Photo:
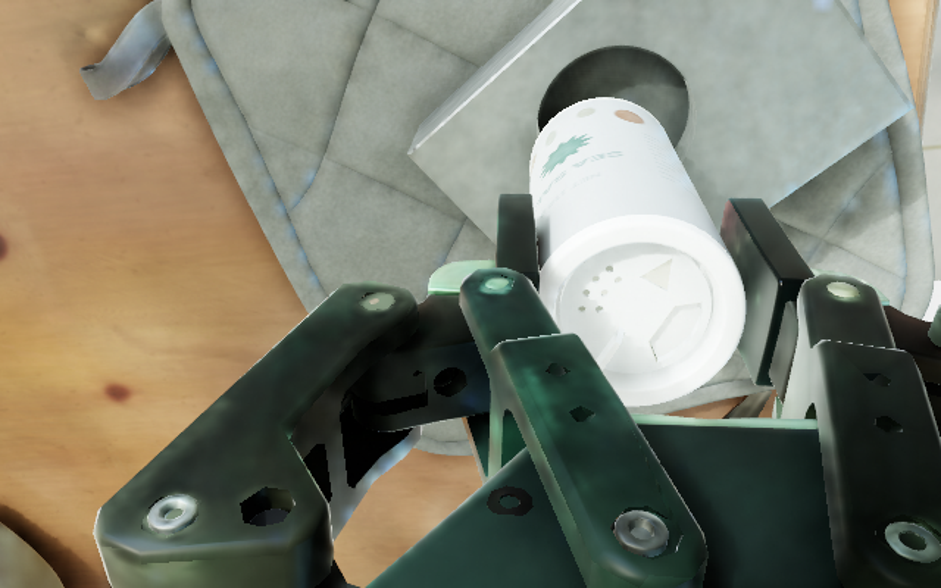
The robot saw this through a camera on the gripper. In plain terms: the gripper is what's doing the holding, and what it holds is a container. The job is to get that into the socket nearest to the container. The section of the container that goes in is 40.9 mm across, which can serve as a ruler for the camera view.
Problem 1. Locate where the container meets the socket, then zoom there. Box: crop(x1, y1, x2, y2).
crop(430, 0, 850, 420)
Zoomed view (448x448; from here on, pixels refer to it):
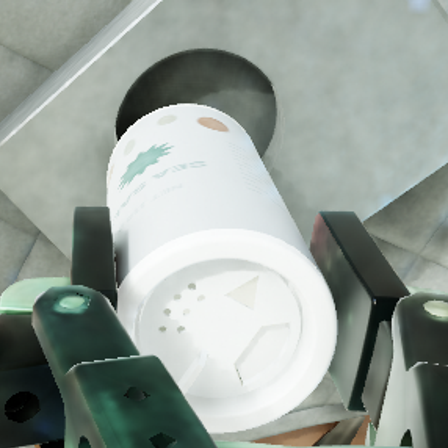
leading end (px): x=182, y=178
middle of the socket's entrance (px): x=198, y=134
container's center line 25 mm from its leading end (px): x=190, y=211
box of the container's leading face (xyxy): [107, 103, 258, 247]
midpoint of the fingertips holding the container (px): x=205, y=257
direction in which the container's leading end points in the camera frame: [0.07, -0.47, 0.88]
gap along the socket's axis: 3 mm
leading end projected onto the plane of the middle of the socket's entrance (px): x=181, y=173
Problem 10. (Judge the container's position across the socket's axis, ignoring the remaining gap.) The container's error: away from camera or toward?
Away from the camera.
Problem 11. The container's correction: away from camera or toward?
Toward the camera.
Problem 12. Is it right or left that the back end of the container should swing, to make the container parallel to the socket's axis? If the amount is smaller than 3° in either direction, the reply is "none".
none
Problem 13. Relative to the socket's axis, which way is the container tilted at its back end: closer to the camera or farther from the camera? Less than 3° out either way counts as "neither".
neither
